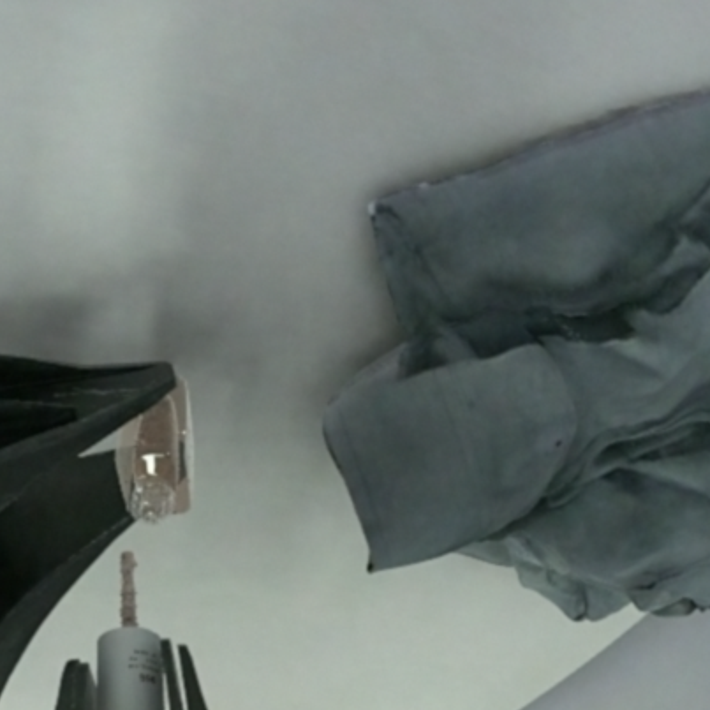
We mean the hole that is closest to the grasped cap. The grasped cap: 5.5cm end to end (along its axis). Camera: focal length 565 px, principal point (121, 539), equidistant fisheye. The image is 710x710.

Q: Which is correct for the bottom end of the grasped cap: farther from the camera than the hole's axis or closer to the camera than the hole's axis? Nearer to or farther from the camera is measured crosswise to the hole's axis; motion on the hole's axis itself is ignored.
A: Closer
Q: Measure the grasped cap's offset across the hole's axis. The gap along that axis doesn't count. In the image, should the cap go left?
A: No
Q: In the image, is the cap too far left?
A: Yes
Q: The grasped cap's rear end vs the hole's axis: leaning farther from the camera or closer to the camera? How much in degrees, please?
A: 1° farther
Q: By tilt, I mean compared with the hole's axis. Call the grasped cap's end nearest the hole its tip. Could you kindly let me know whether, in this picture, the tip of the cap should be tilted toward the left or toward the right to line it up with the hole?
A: The tip should be tilted toward the right.
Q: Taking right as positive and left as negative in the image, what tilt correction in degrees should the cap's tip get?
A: 5°
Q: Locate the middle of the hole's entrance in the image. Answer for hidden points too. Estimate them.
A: (152, 514)
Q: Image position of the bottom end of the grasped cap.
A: (127, 552)
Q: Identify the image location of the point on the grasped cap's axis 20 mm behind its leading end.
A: (129, 621)
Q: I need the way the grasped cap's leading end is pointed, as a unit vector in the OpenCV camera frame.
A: [-0.01, -0.79, 0.62]
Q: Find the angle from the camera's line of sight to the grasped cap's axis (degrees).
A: 53
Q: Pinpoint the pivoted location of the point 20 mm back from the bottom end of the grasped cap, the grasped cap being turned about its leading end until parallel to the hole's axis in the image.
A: (120, 620)
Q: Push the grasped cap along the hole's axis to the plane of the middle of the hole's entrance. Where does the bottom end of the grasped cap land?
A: (132, 507)
